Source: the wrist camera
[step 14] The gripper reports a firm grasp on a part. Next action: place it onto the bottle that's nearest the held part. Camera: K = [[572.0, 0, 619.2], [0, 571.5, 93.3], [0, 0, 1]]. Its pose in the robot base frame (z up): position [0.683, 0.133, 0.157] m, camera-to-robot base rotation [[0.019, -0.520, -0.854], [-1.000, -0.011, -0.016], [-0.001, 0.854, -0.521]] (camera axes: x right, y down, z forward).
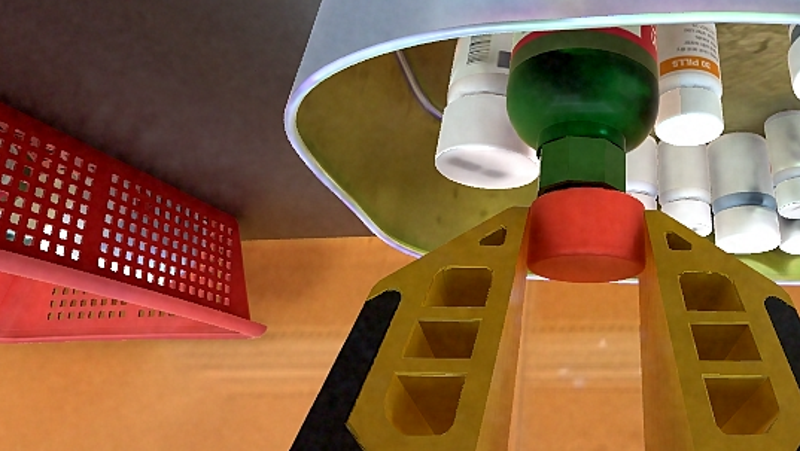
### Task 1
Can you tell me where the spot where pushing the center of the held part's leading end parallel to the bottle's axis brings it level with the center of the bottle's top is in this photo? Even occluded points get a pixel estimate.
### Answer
(588, 197)
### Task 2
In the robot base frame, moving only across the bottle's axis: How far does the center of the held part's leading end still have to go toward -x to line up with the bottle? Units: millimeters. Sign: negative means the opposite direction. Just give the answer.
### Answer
0
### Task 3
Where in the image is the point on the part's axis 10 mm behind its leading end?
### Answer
(587, 249)
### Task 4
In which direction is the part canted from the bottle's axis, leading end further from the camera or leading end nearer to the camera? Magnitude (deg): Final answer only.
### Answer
0°
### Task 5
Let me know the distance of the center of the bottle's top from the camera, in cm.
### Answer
14.1 cm
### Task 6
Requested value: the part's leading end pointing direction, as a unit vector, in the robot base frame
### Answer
[0.00, 0.00, -1.00]
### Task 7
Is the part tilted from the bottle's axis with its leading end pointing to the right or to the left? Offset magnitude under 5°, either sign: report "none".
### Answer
none
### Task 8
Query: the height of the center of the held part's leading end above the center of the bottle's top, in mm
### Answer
3
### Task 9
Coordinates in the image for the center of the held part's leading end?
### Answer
(588, 208)
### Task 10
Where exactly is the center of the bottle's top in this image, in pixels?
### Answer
(581, 197)
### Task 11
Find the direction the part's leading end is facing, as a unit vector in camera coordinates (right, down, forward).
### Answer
[0.00, -0.85, 0.52]
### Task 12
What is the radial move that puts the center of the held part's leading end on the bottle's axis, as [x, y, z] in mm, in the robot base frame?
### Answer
[0.2, 1.8, 0.0]
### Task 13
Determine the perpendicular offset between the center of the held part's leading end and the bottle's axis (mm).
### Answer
2
